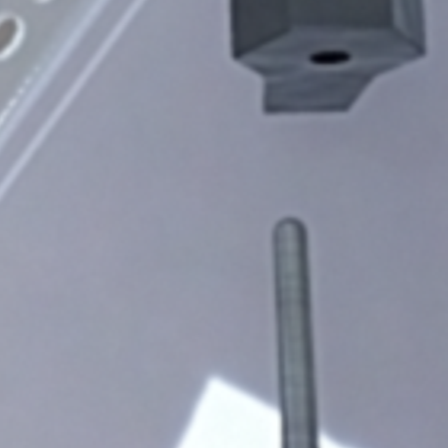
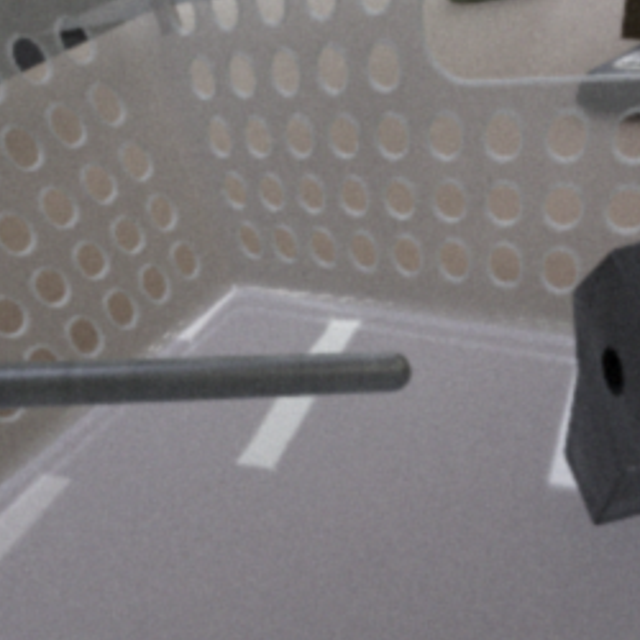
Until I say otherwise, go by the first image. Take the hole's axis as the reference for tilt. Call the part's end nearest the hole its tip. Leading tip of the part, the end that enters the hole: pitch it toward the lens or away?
Toward the lens
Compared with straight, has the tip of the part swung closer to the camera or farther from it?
farther
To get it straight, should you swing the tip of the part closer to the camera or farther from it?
closer
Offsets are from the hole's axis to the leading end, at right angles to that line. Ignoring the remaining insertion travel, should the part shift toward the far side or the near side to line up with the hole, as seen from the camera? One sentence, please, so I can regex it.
It should shift toward the far side.
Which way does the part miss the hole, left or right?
left
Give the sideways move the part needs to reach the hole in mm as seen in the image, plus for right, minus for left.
+6.9 mm
